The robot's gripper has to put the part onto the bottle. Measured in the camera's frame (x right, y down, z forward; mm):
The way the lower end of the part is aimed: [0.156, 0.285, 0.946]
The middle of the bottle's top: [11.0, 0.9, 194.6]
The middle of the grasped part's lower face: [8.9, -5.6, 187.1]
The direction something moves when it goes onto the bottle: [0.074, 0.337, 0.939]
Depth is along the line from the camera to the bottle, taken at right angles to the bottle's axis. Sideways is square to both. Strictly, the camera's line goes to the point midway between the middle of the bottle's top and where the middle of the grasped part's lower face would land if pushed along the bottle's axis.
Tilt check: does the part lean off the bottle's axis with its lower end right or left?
Right

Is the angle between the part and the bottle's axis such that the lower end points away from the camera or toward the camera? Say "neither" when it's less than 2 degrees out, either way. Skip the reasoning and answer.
Away

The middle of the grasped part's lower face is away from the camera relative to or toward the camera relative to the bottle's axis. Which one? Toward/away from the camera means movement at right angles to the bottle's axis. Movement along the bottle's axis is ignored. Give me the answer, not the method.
Away

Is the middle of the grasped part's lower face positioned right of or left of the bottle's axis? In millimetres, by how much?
Left, 1 mm
